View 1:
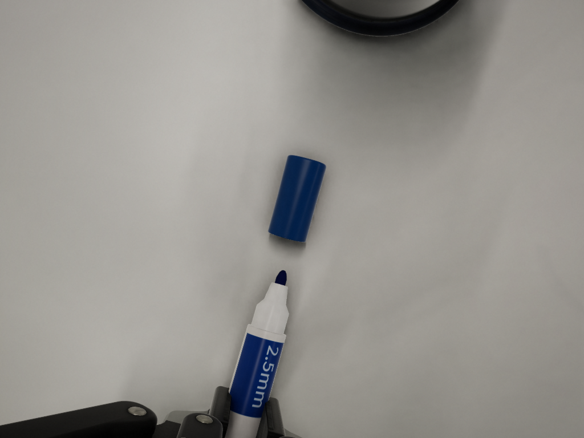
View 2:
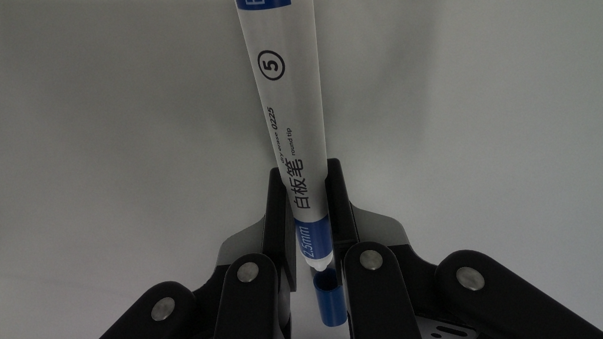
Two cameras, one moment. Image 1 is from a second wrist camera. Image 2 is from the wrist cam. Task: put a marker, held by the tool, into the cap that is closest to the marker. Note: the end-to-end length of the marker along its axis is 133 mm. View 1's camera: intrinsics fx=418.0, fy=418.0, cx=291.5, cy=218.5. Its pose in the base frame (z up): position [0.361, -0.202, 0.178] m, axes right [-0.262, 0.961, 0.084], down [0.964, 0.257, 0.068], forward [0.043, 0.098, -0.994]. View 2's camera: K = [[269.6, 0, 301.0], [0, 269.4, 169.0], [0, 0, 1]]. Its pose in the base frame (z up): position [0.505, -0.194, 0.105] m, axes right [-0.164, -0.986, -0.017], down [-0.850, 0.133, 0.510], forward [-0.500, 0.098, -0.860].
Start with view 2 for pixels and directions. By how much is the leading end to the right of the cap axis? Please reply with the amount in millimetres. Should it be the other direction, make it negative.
-2
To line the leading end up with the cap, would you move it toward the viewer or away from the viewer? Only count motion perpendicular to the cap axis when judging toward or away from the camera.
away
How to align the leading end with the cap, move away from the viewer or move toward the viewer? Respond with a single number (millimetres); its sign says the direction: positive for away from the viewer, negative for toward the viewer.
4
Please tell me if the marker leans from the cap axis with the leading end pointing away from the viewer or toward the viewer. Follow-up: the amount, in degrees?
14.1° away
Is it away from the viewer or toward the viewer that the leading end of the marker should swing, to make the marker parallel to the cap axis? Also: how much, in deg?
14.1° toward
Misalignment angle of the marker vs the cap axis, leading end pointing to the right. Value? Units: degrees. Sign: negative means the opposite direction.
-0.7
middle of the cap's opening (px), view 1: (286, 236)
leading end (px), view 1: (283, 270)
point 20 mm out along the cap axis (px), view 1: (273, 283)
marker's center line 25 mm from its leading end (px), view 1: (266, 332)
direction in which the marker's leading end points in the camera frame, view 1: [0.27, -0.94, 0.20]
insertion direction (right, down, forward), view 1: [0.26, -0.96, -0.05]
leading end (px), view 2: (321, 270)
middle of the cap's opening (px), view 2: (327, 279)
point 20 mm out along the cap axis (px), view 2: (323, 254)
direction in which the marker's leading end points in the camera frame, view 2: [0.13, 0.71, 0.69]
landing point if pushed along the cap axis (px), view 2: (324, 285)
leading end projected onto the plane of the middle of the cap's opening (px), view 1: (292, 239)
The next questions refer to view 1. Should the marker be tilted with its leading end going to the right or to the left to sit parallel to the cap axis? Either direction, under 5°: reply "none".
none
